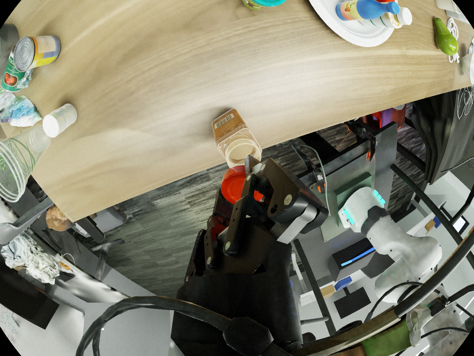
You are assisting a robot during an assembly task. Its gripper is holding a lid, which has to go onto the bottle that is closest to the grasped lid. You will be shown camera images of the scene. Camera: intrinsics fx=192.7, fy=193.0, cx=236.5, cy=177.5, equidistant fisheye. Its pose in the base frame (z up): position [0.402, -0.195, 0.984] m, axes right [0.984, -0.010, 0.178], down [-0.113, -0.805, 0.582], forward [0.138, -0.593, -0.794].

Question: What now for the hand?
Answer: Tilt the lid's back end 12 degrees right and 6 degrees away from the camera, pivoting on its leading end. Move the lid 10 mm right and 19 mm towards the camera. Then slide it straight on.
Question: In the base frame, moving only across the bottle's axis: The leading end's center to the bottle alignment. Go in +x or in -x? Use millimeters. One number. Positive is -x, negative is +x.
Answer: -4
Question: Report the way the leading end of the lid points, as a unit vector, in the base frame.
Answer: [0.23, -0.03, -0.97]
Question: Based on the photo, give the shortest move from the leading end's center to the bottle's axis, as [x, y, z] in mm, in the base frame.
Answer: [3.6, 20.9, 0.0]
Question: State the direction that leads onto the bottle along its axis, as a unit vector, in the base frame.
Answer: [0.00, 0.00, -1.00]
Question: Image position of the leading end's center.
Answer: (243, 182)
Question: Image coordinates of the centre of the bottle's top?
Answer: (244, 158)
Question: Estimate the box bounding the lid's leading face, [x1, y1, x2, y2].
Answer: [222, 164, 264, 198]
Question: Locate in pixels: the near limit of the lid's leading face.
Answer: (237, 165)
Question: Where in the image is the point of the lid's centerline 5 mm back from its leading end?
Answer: (243, 185)
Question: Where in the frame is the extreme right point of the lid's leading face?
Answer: (263, 177)
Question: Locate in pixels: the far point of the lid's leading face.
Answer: (248, 197)
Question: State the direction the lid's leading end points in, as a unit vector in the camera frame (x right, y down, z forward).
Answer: [0.06, -0.57, 0.82]
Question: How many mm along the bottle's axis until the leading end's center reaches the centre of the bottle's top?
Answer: 13 mm
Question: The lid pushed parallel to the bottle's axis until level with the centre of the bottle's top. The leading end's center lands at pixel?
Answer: (240, 175)
